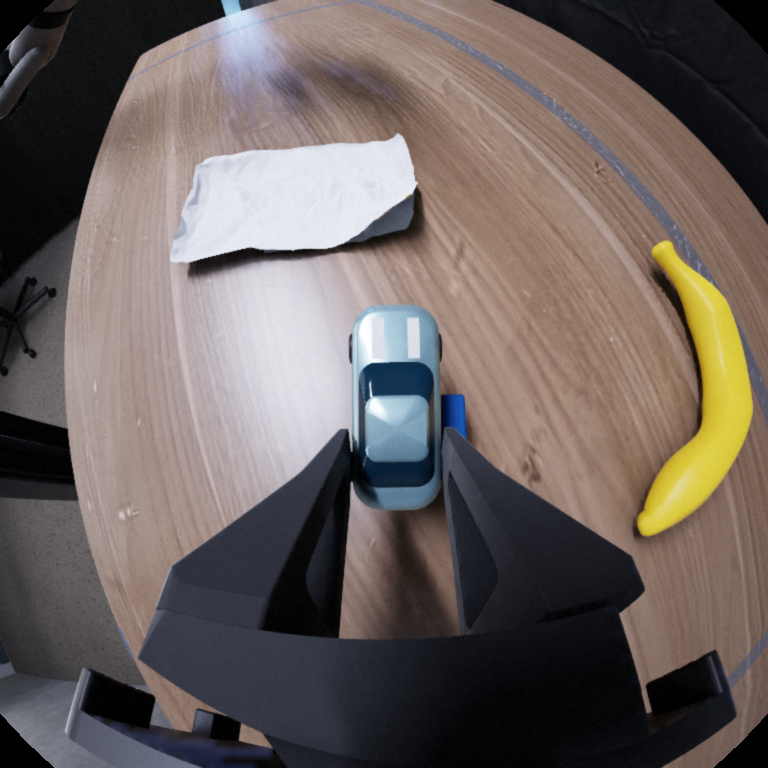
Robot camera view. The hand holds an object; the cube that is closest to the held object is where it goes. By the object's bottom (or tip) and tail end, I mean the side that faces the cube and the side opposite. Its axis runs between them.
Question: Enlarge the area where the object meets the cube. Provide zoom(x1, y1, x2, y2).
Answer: zoom(300, 260, 550, 510)
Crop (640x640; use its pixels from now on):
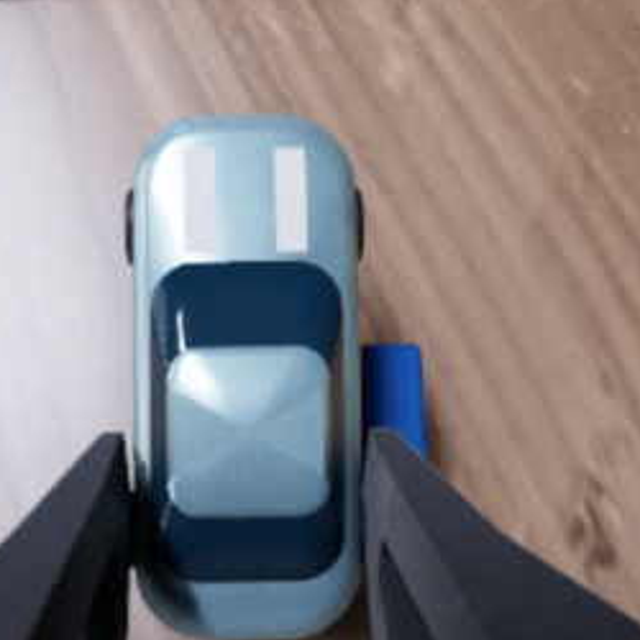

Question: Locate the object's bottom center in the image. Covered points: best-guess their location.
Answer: (245, 377)

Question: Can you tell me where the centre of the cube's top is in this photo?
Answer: (346, 423)

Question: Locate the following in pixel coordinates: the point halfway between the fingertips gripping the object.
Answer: (246, 466)

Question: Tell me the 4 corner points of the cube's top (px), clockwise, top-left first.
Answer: (259, 343), (423, 339), (432, 504), (264, 510)

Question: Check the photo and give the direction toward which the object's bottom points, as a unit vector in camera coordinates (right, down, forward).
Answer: [0.01, 0.09, 1.00]

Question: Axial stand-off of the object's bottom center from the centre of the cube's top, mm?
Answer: Hard to tell from nearly end-on: probably 7 to 22 mm. A look from the side would settle it.

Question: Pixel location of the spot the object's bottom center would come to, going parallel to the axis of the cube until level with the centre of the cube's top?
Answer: (244, 390)

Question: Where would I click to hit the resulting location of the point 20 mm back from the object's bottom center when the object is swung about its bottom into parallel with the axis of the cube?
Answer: (245, 345)

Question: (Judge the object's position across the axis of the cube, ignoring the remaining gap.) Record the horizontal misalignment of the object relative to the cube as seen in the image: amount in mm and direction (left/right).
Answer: 15.5 mm left

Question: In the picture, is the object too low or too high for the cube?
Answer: It's too high in the picture.

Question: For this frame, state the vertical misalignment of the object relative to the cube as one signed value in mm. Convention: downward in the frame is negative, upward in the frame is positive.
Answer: +5.4 mm

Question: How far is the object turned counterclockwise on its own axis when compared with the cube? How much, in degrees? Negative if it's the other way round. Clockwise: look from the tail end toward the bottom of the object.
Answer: -1

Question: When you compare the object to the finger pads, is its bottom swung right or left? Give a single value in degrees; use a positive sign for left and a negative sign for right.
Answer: 0

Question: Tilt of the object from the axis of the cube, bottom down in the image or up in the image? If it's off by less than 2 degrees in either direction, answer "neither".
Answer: Up

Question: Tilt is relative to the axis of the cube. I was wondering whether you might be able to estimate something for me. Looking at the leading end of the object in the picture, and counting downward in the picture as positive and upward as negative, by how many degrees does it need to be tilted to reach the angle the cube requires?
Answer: +10°
